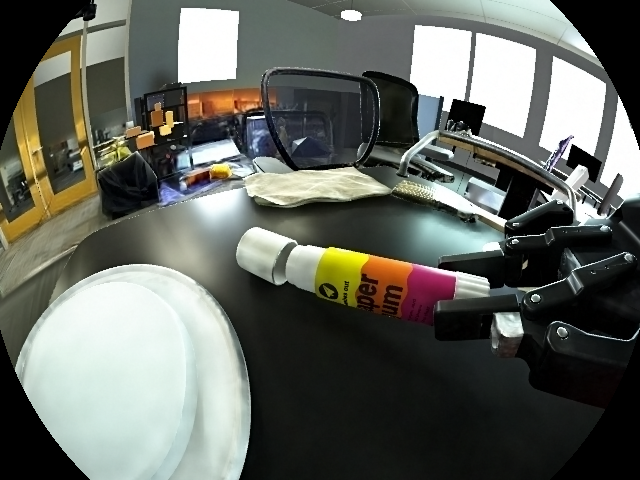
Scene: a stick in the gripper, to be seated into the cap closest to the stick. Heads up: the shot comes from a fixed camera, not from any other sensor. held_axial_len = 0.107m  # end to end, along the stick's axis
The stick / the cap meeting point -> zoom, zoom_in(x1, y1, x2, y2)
zoom_in(200, 120, 450, 370)
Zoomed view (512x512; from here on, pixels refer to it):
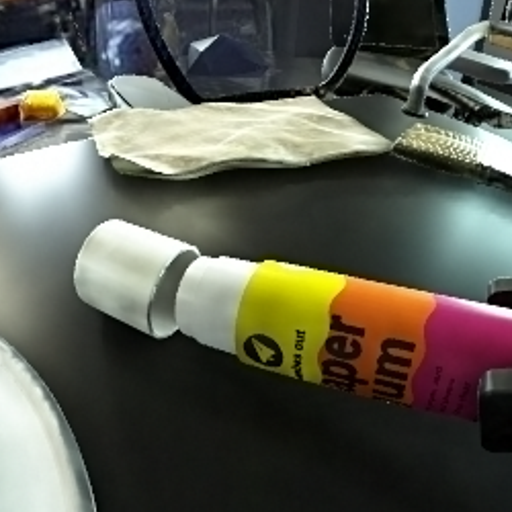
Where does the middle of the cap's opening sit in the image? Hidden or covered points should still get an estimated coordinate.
(177, 293)
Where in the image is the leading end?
(196, 295)
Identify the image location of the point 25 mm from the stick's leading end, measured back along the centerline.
(274, 315)
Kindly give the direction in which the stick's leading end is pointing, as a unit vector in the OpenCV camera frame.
[-0.89, -0.18, 0.41]
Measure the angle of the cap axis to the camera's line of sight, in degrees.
64 degrees
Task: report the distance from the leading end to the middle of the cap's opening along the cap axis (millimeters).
7 mm
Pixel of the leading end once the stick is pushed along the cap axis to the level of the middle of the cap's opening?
(176, 287)
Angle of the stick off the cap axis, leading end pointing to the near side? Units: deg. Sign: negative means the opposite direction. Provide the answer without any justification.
-6
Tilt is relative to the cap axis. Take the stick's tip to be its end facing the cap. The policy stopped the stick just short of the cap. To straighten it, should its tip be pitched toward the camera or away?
Its tip should be pitched toward the camera.
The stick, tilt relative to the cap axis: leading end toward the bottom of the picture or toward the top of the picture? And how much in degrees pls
Down, 6 degrees
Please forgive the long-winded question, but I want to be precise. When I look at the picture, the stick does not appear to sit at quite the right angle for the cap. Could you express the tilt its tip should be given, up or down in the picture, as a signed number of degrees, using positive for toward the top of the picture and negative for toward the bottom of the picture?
+6°
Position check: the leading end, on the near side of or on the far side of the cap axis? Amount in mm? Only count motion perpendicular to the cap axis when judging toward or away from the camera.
Near side, 2 mm
